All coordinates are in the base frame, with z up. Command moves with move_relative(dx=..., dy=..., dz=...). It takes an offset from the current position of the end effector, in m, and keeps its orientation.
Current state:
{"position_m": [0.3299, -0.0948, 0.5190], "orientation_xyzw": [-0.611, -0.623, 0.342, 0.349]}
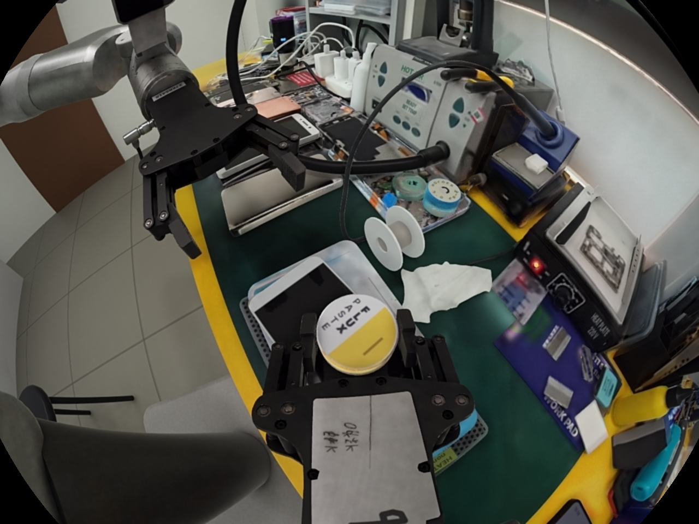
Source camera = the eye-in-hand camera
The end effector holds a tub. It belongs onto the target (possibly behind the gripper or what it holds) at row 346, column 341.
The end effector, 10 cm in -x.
move_relative(dx=-0.1000, dy=0.0000, dz=0.0000)
